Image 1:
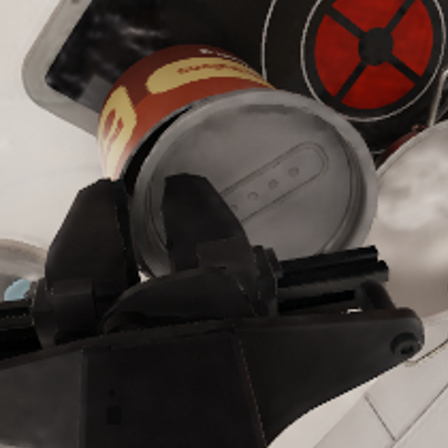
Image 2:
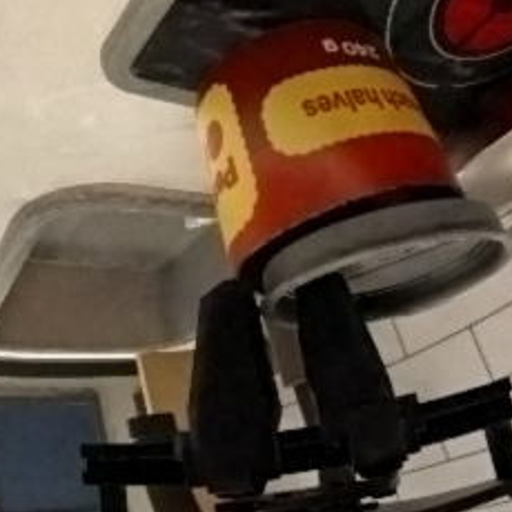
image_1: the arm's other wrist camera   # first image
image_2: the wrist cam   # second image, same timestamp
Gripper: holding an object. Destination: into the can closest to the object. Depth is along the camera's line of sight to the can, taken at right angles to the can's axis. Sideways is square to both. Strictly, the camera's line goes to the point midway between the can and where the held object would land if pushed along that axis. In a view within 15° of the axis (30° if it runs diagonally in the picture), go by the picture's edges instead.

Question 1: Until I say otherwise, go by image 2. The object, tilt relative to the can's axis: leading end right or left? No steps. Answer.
right
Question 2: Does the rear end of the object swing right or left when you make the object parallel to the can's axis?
right
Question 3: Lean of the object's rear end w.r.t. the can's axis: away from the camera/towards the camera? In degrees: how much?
towards, 2°
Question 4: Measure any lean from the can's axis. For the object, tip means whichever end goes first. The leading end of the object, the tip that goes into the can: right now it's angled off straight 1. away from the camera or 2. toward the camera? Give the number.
1
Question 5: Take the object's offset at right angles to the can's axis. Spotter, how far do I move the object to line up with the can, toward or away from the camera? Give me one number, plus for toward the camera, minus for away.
-3 mm
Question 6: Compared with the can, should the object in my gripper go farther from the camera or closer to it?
It should go farther from the camera.
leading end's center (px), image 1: (252, 194)
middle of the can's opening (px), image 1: (228, 202)
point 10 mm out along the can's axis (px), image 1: (238, 219)
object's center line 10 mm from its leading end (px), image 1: (258, 211)
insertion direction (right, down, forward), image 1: [-0.29, -0.45, 0.84]
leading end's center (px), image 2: (382, 254)
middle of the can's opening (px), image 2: (354, 248)
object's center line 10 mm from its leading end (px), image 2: (392, 290)
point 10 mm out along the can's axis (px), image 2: (367, 281)
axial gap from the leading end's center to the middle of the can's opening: 5 mm
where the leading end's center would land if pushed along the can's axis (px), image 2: (375, 235)
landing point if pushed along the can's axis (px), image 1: (246, 185)
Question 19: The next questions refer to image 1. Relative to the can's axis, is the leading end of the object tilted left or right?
right
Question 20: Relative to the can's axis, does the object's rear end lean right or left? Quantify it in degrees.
left, 6°
